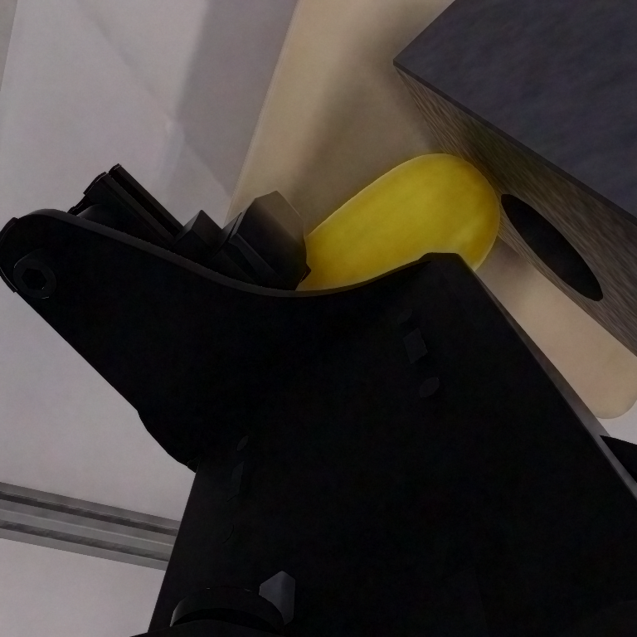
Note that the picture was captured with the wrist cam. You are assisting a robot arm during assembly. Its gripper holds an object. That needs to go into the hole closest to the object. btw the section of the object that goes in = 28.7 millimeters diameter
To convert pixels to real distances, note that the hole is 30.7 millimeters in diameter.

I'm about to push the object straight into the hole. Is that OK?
Not yet. Swing the object's rear end 4° farther from the camera, pivoting on its leading end. Move the object 21 mm down in the image and 1 mm farther from the camera. Then guide it straight in.
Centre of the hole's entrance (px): (549, 247)
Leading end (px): (480, 177)
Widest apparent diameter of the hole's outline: 144 px
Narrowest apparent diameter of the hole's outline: 32 px
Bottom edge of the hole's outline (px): (597, 301)
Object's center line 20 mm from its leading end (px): (411, 239)
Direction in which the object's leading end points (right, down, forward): [0.74, -0.66, -0.12]
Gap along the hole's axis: 1 mm
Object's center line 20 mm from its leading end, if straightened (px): (409, 238)
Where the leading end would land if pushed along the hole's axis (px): (484, 174)
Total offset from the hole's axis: 21 mm
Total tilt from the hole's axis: 4°
